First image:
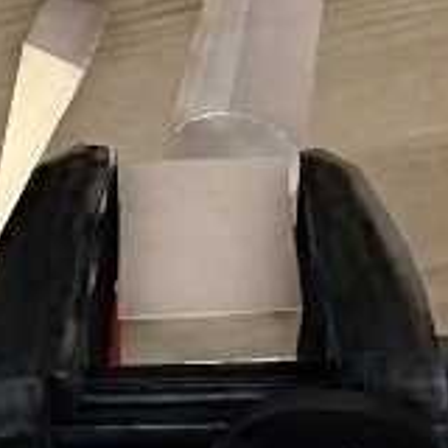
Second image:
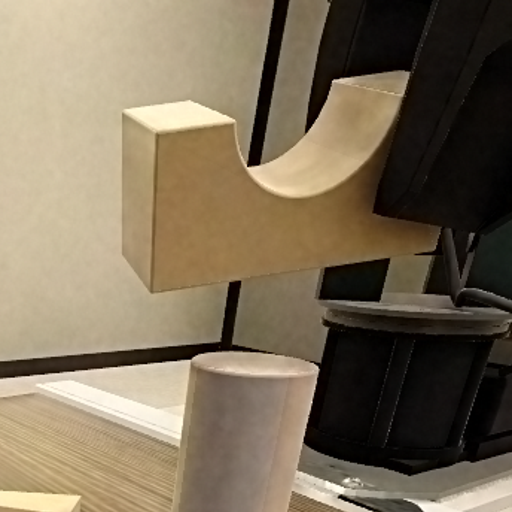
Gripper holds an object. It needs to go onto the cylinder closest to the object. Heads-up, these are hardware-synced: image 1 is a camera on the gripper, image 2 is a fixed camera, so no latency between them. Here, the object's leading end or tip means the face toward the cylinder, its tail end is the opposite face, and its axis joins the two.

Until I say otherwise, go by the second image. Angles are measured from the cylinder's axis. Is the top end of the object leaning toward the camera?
Yes
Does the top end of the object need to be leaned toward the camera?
No
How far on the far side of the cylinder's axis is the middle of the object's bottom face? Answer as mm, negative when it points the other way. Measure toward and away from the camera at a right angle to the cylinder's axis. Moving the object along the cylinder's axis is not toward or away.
2.6
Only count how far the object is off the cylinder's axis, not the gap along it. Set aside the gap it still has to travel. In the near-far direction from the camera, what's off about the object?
It's too far from the camera.
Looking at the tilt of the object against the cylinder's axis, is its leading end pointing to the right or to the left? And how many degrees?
2° right
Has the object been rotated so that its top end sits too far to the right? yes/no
no
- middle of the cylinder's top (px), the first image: (232, 167)
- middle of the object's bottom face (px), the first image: (199, 252)
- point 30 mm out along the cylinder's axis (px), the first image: (208, 283)
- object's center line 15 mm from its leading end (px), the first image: (203, 326)
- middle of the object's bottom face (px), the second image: (267, 252)
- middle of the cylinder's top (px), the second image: (253, 360)
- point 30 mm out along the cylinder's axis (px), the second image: (279, 219)
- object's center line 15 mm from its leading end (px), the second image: (277, 178)
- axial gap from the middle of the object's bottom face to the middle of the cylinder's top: 23.3 mm
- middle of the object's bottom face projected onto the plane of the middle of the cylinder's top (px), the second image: (248, 358)
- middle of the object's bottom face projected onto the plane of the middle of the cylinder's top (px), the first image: (219, 165)
